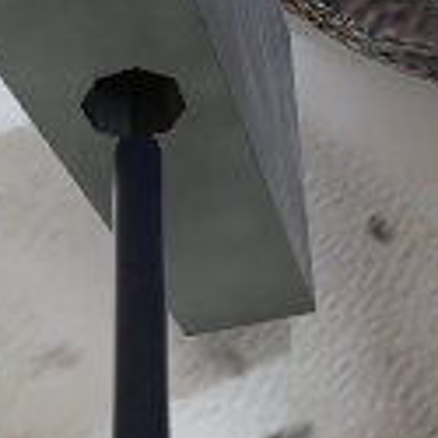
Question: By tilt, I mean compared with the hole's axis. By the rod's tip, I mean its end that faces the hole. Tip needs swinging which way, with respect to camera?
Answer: Toward the camera.

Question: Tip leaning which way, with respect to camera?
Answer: Away from the camera.
